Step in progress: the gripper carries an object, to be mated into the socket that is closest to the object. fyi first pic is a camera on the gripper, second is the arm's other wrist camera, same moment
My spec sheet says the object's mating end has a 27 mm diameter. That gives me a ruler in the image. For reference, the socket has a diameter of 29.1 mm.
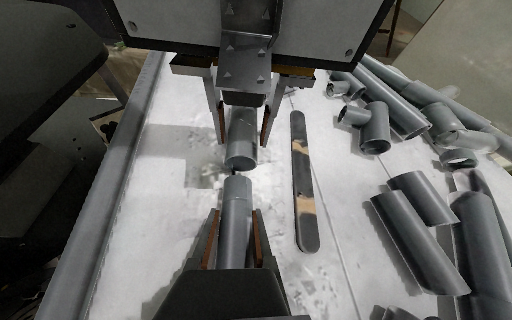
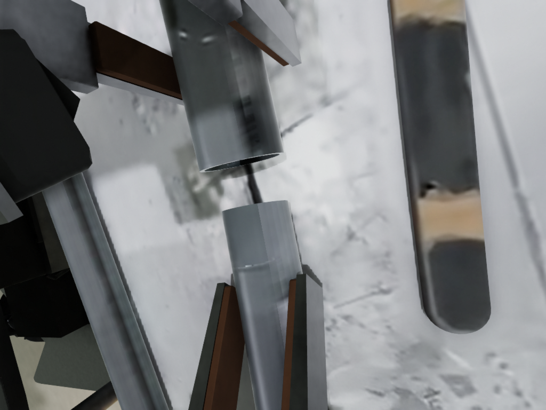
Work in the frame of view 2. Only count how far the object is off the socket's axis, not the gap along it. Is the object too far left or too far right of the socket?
right
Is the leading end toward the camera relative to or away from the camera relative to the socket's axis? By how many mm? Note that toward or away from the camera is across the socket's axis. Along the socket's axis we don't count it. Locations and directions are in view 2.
5.3 mm away
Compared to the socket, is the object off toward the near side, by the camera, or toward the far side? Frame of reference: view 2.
Toward the far side, 5.3 mm.
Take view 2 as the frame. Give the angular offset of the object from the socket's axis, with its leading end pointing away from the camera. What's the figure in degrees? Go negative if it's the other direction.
+8.3
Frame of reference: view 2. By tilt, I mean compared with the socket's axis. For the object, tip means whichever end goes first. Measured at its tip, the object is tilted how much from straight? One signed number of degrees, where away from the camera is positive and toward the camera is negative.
+8.3°
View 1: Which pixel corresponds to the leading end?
(237, 182)
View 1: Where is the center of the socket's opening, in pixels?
(241, 163)
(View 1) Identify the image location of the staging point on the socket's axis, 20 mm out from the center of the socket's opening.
(239, 182)
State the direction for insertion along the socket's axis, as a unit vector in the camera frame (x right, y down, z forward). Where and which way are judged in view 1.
[0.01, -0.86, 0.51]
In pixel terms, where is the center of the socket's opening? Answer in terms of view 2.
(242, 161)
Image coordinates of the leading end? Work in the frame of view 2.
(254, 206)
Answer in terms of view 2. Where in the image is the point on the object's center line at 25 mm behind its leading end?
(265, 268)
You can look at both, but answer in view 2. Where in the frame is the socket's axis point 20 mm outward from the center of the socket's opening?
(254, 212)
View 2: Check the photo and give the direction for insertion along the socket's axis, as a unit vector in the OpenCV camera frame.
[-0.23, -0.97, -0.08]
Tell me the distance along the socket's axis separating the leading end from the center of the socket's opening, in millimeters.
18.1
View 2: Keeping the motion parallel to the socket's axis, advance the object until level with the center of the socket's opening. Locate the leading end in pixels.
(244, 162)
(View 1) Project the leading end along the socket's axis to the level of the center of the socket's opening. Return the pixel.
(239, 166)
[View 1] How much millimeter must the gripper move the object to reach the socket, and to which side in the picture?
1.8 mm to the right
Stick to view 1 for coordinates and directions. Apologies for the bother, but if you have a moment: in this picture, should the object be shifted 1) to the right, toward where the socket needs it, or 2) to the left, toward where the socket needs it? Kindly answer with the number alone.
1
